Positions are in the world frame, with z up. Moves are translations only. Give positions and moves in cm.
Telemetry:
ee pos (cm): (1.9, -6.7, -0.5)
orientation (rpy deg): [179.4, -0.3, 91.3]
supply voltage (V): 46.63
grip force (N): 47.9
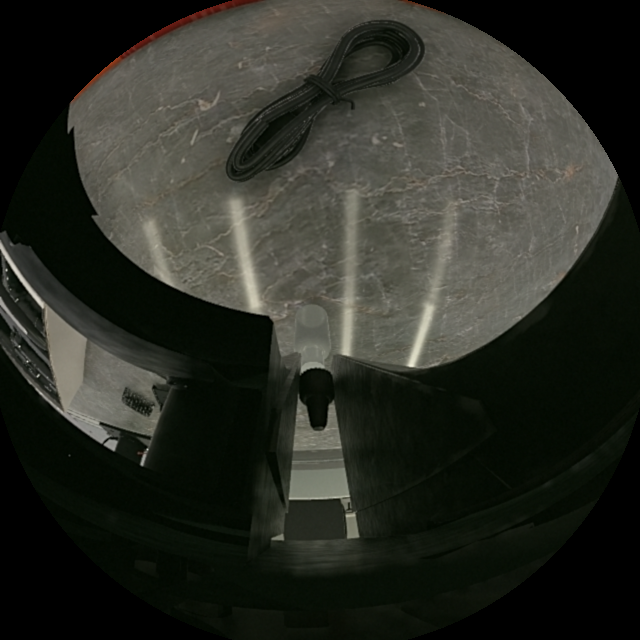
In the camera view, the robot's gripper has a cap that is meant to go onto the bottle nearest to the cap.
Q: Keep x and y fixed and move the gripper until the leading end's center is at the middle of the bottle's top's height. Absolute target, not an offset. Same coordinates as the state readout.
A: (1.9, -6.7, -1.4)
